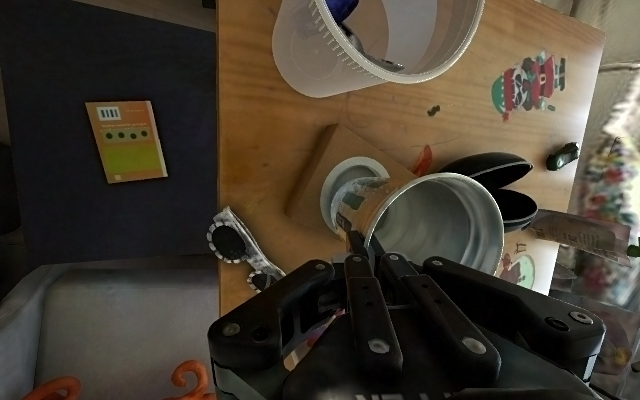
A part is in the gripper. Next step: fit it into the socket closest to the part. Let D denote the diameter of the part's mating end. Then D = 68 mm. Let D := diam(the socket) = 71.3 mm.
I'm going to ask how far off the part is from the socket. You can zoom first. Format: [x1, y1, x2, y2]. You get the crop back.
[240, 70, 500, 330]
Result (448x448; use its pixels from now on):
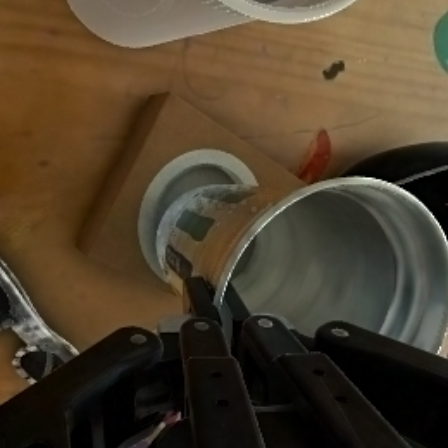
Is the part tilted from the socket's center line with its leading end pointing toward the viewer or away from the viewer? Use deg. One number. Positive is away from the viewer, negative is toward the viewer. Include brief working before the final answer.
If it were straight, the part would be seen about 33° from end-on
It's seen about 25° from end-on
Its rear end leans 33 - 25 = 8° toward the viewer, so its leading end points away from the viewer
So: 8
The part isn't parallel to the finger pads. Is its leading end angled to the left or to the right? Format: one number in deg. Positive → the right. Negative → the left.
-11
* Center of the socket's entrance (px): (204, 221)
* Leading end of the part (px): (207, 239)
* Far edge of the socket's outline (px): (248, 238)
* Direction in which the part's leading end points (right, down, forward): [-0.23, -0.19, 0.96]
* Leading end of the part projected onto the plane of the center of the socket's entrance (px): (201, 237)
